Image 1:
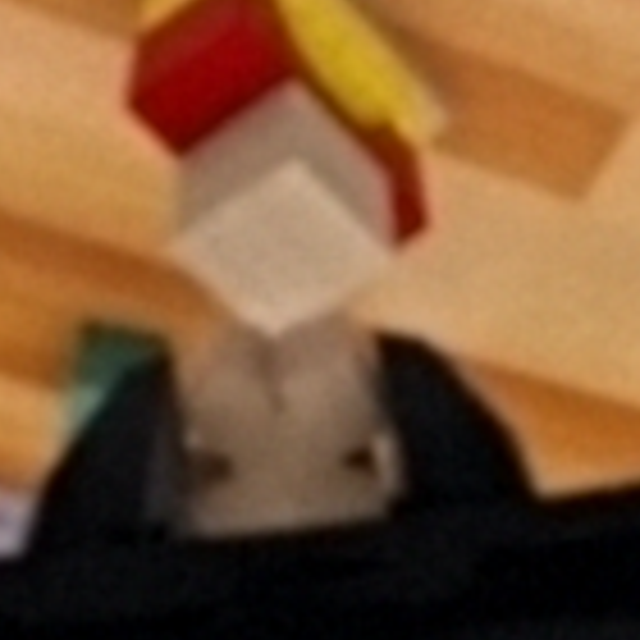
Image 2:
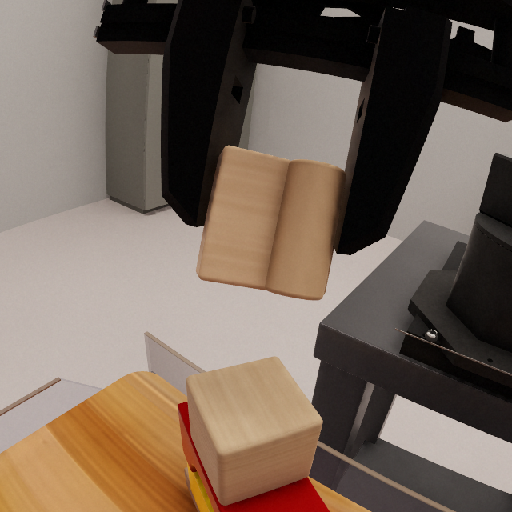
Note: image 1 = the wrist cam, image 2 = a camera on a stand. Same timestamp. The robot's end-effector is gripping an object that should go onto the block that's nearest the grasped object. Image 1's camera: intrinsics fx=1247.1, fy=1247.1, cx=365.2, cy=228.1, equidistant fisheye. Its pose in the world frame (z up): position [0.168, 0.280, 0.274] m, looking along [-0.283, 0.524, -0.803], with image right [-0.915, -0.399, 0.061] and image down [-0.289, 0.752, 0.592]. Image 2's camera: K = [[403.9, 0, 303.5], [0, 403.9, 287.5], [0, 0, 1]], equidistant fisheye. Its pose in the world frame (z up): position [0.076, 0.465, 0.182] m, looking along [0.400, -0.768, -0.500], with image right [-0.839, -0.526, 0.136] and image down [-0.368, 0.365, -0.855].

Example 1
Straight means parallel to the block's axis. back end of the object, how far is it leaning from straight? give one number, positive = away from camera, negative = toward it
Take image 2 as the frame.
+25.2°
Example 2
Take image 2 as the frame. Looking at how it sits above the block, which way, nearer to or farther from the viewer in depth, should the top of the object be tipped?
Toward the viewer
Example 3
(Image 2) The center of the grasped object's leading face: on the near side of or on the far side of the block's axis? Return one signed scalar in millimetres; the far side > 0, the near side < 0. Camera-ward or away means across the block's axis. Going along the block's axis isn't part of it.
0
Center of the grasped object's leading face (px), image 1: x=284, y=398
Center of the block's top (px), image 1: x=282, y=260
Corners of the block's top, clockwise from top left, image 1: x=164, y=252, x=295, y=161, x=400, y=267, x=271, y=348
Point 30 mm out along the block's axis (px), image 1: x=284, y=379
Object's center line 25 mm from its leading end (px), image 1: x=283, y=457
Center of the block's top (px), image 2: x=252, y=396
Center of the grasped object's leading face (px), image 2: x=261, y=285
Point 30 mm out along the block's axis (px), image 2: x=260, y=303
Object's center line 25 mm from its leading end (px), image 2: x=283, y=173
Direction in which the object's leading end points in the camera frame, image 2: [-0.19, 0.98, 0.08]
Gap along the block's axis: 34 mm
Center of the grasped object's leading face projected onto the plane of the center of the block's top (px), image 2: x=252, y=396
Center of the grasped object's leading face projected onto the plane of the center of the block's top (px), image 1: x=282, y=259
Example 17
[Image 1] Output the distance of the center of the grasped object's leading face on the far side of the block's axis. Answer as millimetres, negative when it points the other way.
0
